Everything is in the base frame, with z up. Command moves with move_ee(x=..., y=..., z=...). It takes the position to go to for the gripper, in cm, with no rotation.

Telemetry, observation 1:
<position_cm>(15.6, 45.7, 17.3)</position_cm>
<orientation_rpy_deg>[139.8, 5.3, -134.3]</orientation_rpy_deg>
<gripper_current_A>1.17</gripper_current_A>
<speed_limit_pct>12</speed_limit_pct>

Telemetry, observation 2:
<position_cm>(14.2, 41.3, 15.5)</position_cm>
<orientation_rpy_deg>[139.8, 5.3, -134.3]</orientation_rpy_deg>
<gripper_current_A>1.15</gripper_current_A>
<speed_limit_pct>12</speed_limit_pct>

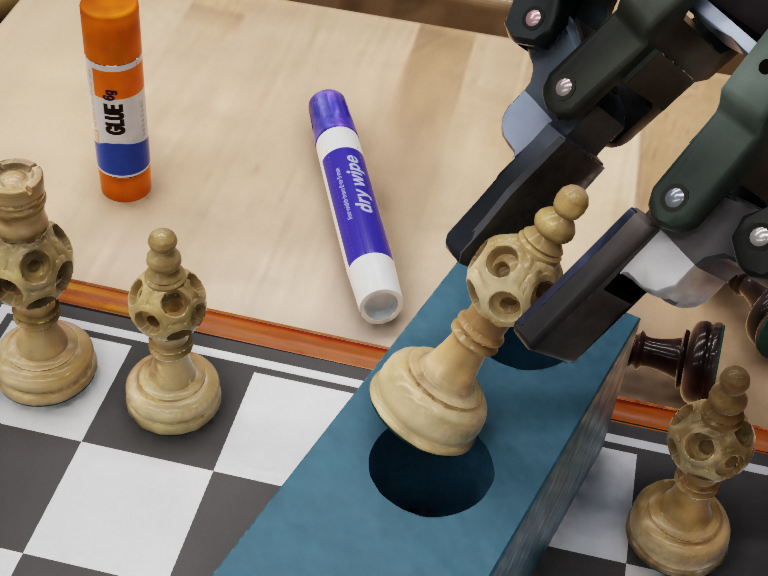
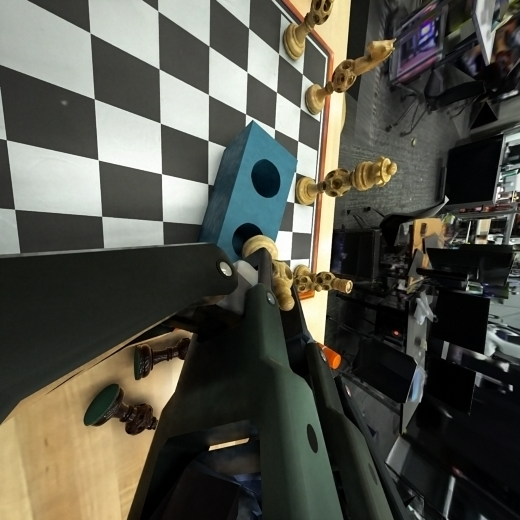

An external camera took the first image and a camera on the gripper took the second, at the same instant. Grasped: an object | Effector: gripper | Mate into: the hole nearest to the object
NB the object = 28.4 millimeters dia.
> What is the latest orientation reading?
[139.8, 5.3, -134.3]
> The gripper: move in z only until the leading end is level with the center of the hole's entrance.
move_ee(x=14.2, y=41.3, z=14.7)
